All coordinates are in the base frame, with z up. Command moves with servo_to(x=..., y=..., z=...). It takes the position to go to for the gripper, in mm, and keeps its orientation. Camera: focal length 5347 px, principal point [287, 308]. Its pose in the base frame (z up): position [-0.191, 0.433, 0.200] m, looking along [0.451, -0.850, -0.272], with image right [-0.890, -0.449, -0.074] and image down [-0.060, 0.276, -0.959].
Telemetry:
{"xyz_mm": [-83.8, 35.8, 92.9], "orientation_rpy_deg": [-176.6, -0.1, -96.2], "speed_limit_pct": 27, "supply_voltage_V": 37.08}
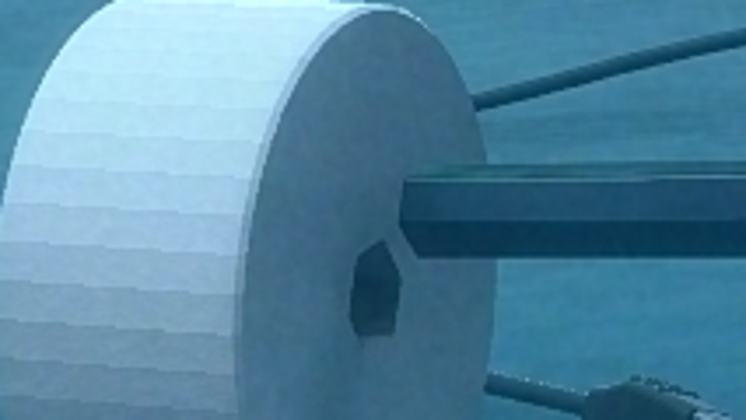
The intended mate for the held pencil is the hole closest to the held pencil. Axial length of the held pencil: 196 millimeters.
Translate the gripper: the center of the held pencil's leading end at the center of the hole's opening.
servo_to(x=-78.6, y=35.7, z=84.6)
